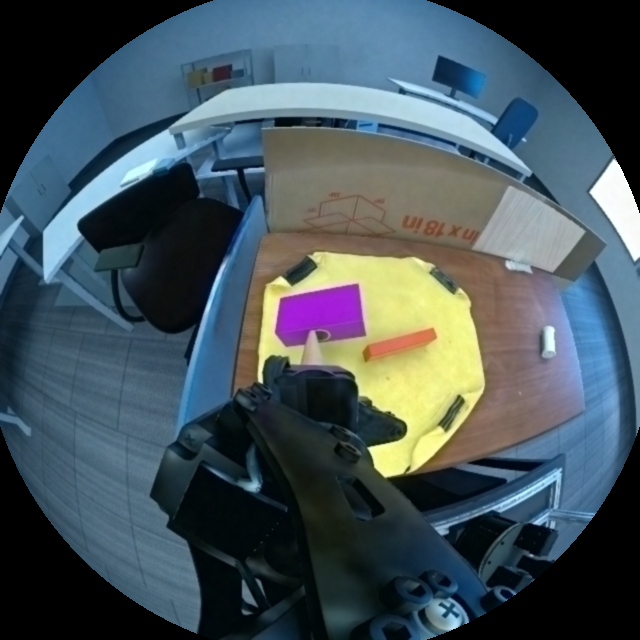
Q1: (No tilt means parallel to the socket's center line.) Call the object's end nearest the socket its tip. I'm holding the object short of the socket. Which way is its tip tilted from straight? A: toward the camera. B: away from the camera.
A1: A
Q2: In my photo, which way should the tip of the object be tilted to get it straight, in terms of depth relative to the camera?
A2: Away from the camera
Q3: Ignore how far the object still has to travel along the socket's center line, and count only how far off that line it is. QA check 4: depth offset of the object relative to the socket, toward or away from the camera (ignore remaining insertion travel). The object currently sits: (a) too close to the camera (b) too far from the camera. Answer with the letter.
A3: a
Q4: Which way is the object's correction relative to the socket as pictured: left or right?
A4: Right
